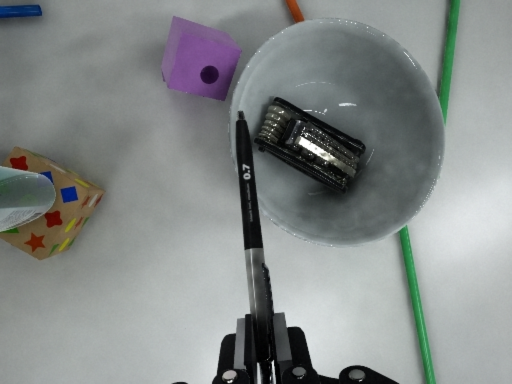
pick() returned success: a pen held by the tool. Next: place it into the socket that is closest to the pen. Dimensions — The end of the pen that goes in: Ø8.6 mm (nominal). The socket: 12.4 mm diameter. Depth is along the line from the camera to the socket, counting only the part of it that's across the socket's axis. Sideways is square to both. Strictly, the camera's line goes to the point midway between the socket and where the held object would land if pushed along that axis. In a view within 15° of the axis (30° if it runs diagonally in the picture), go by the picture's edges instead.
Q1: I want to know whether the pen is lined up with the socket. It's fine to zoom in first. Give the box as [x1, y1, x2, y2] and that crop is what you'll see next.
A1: [160, 20, 300, 160]
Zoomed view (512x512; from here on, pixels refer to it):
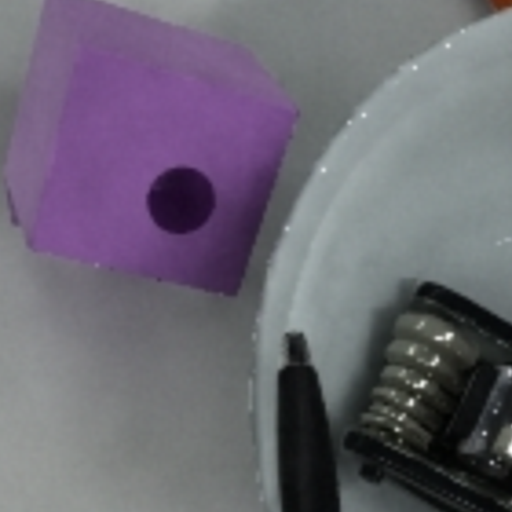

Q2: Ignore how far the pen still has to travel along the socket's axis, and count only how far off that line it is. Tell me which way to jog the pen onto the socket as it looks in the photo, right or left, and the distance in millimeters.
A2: Left, 4.9 millimeters

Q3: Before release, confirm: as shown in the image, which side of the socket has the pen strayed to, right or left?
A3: Right

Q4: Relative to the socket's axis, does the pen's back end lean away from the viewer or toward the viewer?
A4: away

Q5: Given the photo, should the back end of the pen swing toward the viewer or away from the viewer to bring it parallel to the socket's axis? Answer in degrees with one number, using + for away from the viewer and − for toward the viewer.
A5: -25

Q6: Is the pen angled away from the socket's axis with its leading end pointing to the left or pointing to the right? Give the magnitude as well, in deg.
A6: right, 21 degrees

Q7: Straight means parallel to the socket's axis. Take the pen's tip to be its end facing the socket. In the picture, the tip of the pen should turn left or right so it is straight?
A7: left
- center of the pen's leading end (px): (293, 335)
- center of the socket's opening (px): (181, 200)
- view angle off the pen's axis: 58 degrees
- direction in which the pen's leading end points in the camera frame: [-0.10, -0.93, 0.34]
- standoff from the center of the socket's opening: 56.9 mm
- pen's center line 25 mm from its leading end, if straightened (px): (341, 416)
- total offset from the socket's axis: 5.2 mm
